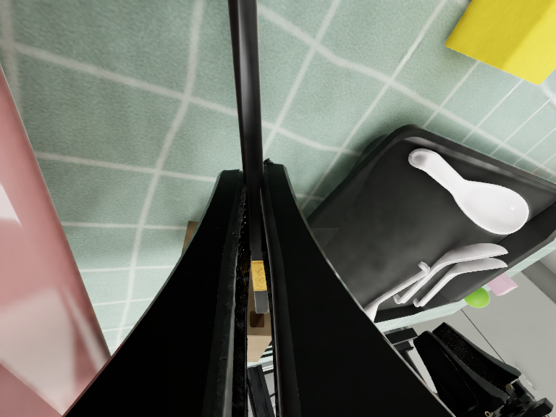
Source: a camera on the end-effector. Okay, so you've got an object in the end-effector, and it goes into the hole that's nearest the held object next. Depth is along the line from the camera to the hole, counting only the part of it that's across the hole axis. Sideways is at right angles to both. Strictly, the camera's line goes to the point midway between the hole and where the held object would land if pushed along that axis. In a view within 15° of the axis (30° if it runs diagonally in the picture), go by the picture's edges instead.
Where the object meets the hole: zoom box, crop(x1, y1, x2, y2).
crop(220, 250, 320, 350)
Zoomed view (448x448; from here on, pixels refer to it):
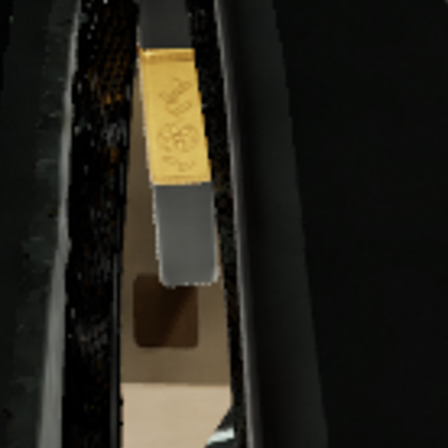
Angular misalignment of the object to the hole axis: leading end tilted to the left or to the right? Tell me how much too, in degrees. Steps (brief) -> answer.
Leading end at (188,257)
20 mm back along its center line: (180,137)
If it were straight, that would be at (242,146)
The difference has a component of 59.3 px to the left
At about 11.68 px/mm, that's 59.3 / 11.68 = 5.1 mm
Its rear end leans asin(5.1 / 20) = 15° that way, so its leading end points to the right
Answer: Right, 15°
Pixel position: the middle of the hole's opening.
(165,310)
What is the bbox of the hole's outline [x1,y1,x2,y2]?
[132, 273, 200, 349]
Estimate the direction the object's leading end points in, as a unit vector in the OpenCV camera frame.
[-0.01, 0.76, 0.65]
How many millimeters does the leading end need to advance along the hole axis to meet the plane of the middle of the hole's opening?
9.9 mm
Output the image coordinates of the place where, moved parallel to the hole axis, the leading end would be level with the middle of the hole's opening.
(166,303)
